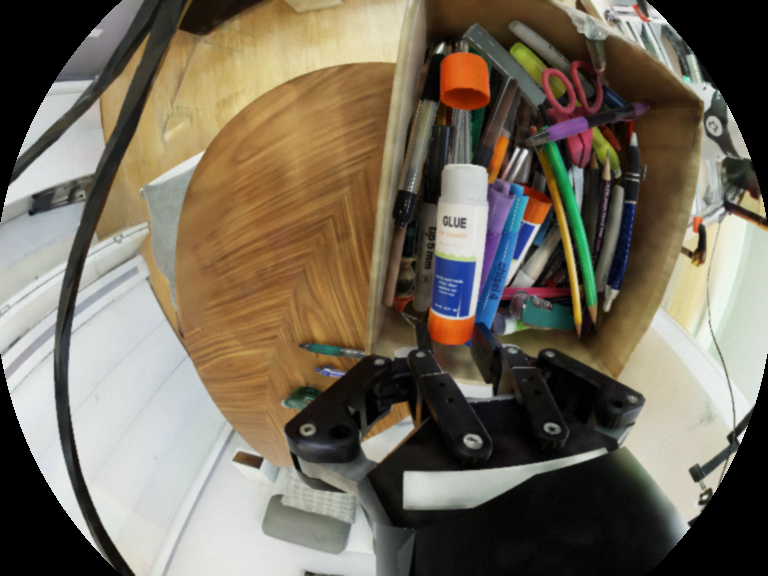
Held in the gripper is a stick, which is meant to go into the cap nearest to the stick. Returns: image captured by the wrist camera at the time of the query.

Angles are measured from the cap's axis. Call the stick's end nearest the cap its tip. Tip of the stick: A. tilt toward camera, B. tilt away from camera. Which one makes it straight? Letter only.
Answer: B
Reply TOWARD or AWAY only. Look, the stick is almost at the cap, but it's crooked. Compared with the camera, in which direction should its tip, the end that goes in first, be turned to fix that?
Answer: AWAY
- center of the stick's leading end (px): (465, 166)
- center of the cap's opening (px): (465, 99)
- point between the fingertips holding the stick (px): (448, 337)
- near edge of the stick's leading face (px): (465, 163)
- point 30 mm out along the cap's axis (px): (465, 147)
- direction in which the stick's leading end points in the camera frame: [0.01, -0.95, -0.32]
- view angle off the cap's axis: 60 degrees
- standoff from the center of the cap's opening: 40.8 mm
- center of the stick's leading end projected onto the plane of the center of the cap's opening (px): (464, 99)
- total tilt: 8 degrees
